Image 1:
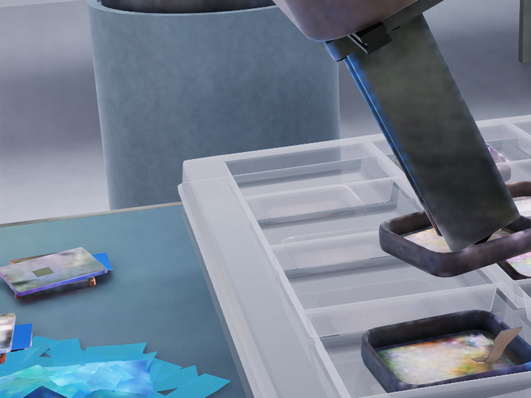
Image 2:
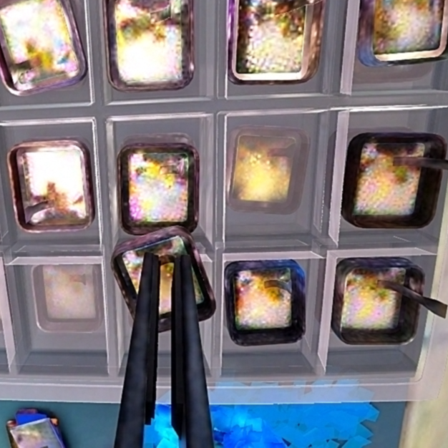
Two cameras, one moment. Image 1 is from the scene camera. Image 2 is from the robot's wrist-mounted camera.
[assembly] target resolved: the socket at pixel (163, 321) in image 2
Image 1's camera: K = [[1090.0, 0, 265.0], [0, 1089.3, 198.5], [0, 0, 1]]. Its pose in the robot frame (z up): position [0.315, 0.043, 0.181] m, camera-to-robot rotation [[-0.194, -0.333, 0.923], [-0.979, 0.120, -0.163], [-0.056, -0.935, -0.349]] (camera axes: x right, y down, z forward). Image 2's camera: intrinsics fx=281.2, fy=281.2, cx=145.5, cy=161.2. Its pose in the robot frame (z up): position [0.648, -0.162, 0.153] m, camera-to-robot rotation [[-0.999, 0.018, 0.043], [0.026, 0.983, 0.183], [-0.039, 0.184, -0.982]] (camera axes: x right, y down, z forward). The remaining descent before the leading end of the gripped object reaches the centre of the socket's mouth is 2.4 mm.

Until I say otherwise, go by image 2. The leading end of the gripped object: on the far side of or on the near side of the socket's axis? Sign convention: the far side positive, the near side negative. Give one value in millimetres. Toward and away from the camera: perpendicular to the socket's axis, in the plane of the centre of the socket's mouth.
-28

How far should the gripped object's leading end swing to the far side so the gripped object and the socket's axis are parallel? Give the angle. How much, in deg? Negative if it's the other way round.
0

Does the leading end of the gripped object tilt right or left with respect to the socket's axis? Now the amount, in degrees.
right, 1 deg

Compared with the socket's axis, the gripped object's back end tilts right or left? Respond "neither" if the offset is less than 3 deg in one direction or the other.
neither

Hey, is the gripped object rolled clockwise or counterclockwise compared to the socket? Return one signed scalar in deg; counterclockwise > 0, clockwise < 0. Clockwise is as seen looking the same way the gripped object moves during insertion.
19

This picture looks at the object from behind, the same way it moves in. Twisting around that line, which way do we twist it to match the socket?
Clockwise.
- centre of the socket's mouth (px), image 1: (380,265)
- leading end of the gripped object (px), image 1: (457,248)
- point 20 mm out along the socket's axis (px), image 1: (379,211)
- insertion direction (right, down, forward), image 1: [0.06, 0.94, 0.35]
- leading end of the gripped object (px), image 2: (163,274)
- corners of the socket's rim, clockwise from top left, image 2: (112,262), (214,261), (211,376), (118,375)
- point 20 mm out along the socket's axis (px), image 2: (164,354)
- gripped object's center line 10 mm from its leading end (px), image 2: (163,287)
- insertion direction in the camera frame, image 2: [0.04, -0.18, 0.98]
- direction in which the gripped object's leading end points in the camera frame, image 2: [0.06, -0.19, 0.98]
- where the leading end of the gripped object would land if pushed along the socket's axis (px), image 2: (163,271)
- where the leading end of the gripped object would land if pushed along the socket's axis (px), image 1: (457,255)

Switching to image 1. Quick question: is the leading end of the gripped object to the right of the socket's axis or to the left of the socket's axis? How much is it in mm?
right, 26 mm

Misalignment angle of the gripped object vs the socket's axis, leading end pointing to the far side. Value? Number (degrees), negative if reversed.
-1
